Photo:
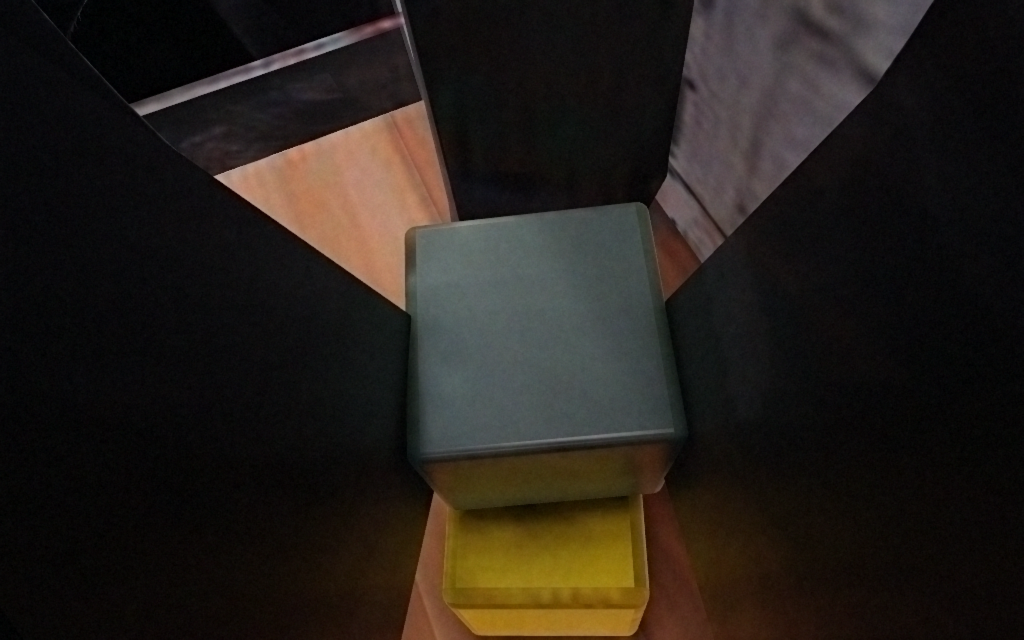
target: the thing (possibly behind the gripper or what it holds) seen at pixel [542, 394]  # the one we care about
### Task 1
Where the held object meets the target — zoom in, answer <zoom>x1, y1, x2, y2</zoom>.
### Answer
<zoom>330, 70, 900, 640</zoom>
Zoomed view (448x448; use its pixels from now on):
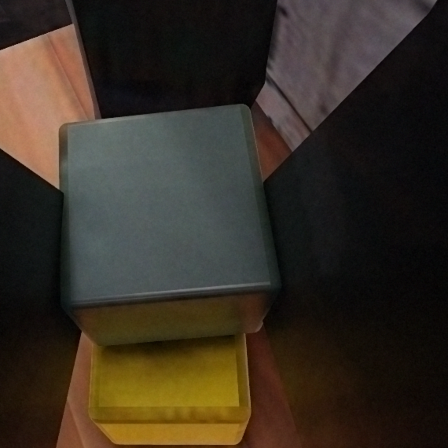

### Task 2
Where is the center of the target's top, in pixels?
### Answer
[167, 255]

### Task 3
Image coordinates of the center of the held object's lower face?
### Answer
[168, 261]

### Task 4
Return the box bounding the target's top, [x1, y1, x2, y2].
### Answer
[86, 127, 251, 419]

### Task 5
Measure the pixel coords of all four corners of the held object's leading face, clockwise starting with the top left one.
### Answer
[87, 198], [237, 183], [261, 333], [92, 348]

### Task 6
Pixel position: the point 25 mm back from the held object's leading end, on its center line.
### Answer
[161, 209]

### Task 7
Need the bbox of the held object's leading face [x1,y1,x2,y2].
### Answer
[87, 183, 261, 348]

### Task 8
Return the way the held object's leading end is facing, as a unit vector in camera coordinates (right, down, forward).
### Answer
[0.09, 0.42, 0.91]

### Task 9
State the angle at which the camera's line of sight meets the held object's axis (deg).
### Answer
18 deg

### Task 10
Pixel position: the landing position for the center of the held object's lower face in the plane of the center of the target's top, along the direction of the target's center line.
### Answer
[169, 265]

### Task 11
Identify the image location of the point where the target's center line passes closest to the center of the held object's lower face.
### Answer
[166, 250]

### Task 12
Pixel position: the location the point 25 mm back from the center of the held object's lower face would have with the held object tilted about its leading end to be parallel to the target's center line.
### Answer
[160, 194]

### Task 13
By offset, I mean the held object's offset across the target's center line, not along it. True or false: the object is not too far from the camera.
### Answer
True

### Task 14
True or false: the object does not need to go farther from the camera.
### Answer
False

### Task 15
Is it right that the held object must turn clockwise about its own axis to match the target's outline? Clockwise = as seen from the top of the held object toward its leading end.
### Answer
yes

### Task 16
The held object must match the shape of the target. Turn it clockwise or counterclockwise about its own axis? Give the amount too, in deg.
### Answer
clockwise, 5 deg

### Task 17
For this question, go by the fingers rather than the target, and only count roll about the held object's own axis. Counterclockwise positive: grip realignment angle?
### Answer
-2°

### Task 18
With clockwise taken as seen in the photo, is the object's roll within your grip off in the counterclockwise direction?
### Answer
Yes

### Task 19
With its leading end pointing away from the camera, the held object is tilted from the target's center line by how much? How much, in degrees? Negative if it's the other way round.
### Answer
6
